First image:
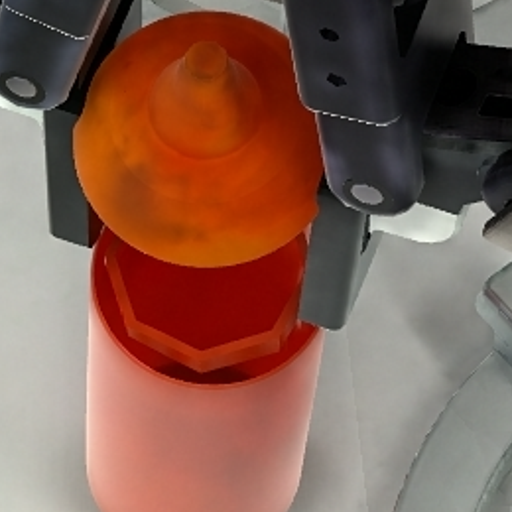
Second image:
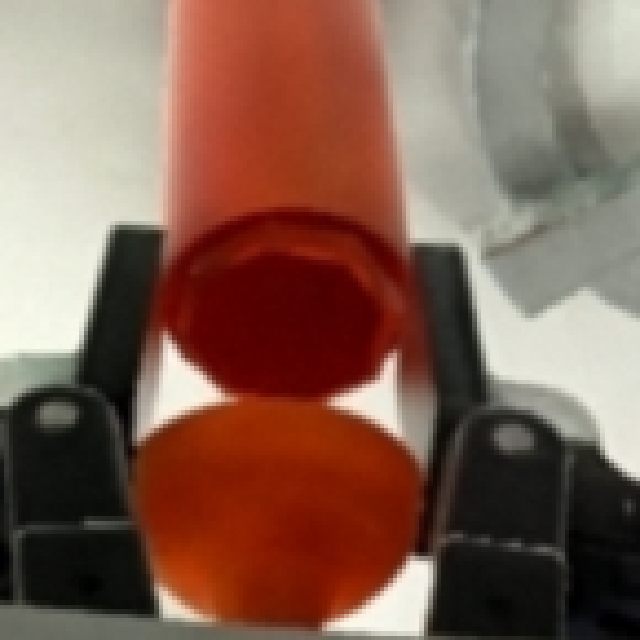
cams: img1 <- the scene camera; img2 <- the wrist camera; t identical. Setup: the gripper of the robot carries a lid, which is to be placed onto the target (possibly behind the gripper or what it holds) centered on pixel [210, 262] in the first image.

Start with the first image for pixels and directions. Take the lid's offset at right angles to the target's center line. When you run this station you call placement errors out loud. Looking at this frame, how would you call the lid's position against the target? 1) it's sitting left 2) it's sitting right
2
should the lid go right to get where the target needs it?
no
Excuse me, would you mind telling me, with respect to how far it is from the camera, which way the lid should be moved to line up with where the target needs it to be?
Nearer the camera
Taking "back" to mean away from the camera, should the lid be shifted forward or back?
forward
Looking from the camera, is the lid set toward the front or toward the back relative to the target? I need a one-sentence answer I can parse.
It is set toward the back.
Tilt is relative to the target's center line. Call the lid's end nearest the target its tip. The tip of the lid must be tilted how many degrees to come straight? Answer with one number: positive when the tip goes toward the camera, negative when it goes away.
+4°
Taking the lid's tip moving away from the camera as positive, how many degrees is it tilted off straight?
4°
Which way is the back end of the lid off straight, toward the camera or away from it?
Toward the camera, by 4°.
